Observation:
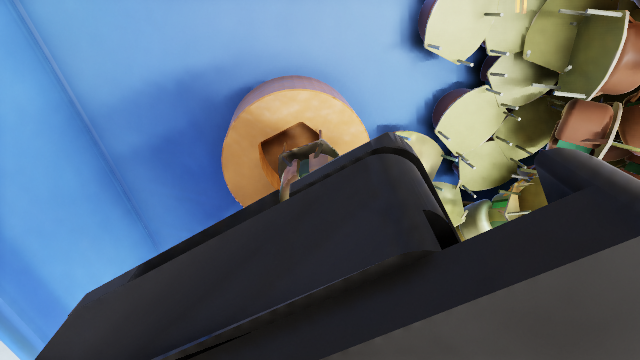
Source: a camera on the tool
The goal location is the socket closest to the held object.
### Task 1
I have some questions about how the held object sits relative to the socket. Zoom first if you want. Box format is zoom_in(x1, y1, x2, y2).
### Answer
zoom_in(240, 80, 430, 270)
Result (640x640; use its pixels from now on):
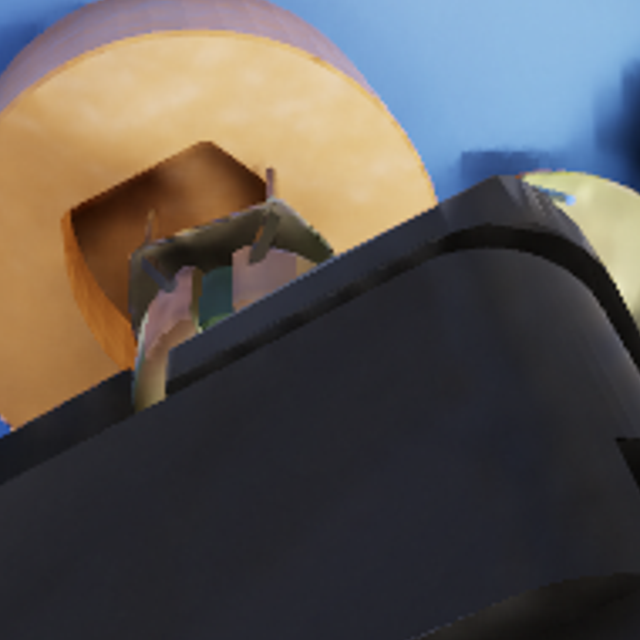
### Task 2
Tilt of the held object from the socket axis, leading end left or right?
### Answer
right
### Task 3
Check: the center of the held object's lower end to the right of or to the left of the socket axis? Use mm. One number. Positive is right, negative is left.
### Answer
7
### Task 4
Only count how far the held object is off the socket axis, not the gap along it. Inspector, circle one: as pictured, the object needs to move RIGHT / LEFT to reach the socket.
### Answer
Left
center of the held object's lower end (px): [252, 286]
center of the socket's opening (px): [197, 286]
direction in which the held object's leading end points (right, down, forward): [-0.02, -0.50, 0.87]
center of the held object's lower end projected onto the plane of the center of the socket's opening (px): [251, 282]
